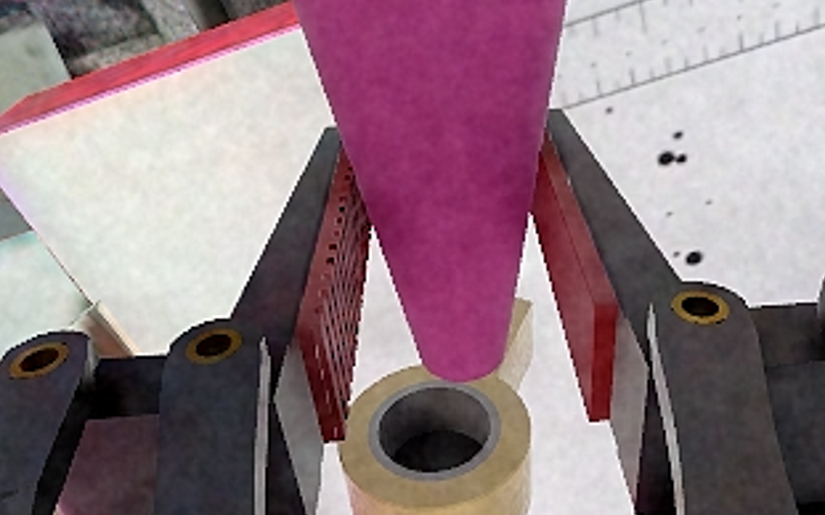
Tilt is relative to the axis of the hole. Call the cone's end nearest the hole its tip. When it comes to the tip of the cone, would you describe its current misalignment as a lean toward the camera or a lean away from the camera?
Away

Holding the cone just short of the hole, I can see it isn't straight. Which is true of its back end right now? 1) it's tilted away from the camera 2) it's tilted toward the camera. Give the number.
2

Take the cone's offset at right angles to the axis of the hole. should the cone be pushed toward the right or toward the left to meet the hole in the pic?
toward the left

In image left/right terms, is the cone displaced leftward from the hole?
No

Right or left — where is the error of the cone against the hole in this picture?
Right
